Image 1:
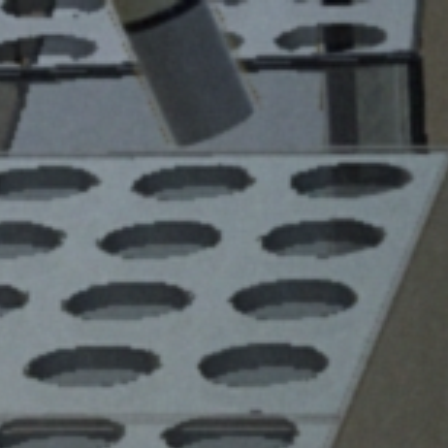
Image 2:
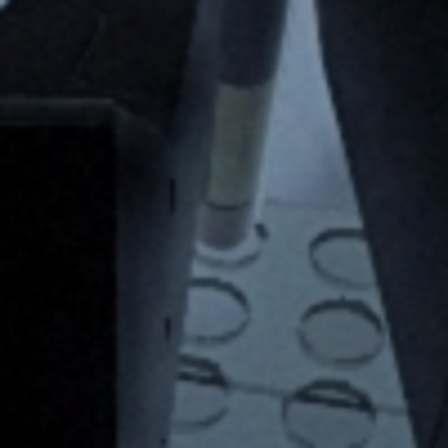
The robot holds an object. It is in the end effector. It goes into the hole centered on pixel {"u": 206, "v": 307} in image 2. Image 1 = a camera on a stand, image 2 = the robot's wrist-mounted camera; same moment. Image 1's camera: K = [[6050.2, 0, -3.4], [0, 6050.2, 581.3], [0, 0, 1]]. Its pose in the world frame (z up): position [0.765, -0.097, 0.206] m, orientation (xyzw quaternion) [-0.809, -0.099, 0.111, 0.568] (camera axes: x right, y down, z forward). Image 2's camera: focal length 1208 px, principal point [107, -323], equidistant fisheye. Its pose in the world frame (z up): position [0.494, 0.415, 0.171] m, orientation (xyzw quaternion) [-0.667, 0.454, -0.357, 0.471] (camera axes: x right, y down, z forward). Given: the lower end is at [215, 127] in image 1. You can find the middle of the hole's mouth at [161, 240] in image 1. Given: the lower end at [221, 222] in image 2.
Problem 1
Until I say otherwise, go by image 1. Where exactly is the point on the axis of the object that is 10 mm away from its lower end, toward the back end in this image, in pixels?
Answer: [173, 32]
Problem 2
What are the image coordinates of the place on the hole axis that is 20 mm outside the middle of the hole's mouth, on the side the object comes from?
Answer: [148, 36]
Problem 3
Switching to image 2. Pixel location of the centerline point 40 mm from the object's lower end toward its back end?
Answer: [242, 60]
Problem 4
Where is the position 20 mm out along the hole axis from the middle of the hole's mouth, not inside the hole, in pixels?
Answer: [221, 203]
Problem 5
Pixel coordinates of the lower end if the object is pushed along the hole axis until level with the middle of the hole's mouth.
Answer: [213, 278]
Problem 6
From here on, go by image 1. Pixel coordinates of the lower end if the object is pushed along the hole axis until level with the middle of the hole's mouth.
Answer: [222, 240]
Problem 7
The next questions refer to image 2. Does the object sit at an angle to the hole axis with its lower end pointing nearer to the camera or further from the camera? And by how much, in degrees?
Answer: further, 20°
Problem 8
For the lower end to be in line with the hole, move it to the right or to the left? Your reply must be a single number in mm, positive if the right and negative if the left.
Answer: -0.4
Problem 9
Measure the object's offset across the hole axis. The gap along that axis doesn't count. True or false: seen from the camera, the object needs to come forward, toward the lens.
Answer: True
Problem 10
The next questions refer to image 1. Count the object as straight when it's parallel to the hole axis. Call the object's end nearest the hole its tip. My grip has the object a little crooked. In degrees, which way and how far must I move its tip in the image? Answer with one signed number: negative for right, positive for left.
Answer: 20°
